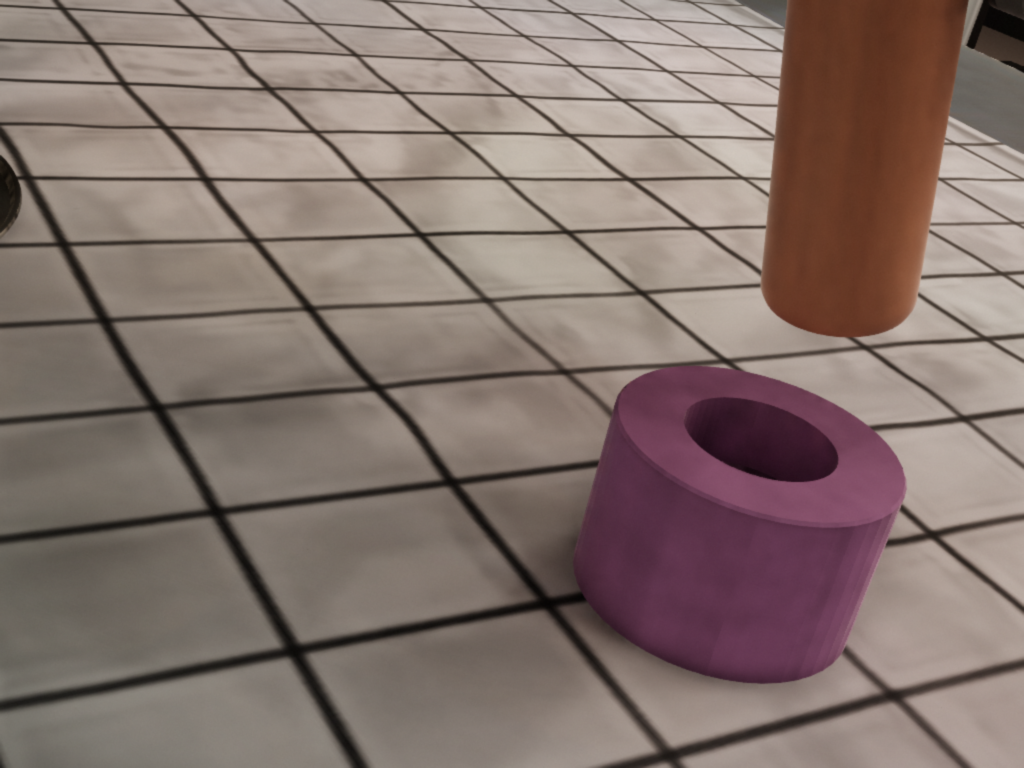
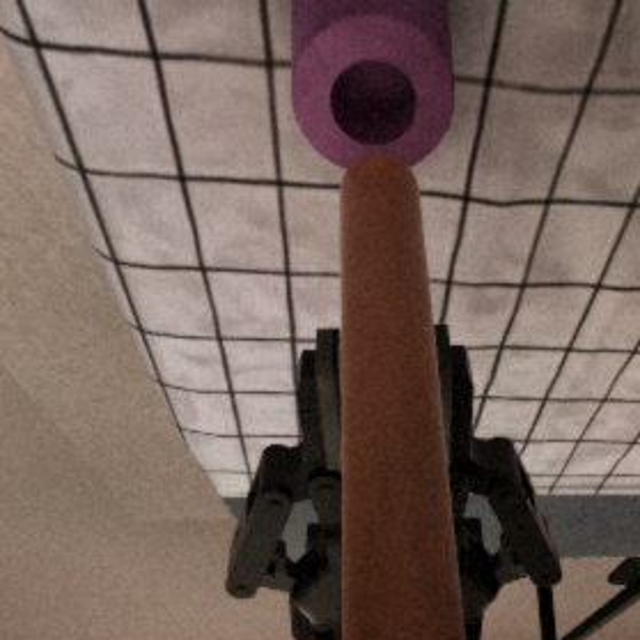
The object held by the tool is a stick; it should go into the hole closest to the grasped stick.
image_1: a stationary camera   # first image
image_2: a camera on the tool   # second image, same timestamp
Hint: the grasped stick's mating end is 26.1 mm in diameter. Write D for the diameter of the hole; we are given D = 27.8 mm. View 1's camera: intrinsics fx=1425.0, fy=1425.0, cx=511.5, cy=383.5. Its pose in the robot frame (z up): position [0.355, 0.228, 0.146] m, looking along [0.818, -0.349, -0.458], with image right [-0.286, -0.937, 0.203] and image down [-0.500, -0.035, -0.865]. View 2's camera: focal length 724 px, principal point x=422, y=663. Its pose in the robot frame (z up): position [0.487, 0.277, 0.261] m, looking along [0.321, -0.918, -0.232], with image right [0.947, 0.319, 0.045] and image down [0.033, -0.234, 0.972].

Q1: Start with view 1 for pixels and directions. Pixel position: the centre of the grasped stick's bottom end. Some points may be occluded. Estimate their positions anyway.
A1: x=836, y=299
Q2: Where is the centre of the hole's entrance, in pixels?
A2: x=760, y=437
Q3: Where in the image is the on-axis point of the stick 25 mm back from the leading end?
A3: x=855, y=167
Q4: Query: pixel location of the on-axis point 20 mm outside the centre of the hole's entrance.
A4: x=794, y=336
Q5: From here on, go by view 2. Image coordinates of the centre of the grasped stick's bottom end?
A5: x=379, y=194
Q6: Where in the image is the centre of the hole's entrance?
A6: x=373, y=104
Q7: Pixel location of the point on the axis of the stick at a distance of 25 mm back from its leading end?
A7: x=381, y=240
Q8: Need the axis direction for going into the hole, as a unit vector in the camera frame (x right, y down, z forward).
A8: [-0.04, -0.97, 0.23]
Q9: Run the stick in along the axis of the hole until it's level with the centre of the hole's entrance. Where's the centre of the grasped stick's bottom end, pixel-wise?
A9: x=377, y=130
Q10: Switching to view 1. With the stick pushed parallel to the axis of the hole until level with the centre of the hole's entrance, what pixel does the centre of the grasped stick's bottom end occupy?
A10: x=792, y=428
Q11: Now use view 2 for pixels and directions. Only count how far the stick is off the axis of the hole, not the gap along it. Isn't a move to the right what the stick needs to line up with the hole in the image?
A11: No
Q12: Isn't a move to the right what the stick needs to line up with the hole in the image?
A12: No
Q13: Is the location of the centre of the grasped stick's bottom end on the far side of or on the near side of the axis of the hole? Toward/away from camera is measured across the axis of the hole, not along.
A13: far side
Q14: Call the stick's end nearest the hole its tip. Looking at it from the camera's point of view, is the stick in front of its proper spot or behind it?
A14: behind
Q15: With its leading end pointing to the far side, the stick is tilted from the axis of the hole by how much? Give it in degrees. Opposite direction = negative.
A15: +15
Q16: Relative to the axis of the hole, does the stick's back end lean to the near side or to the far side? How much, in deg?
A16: 15° to the near side
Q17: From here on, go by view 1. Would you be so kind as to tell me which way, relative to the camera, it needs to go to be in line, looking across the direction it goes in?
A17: Toward the camera
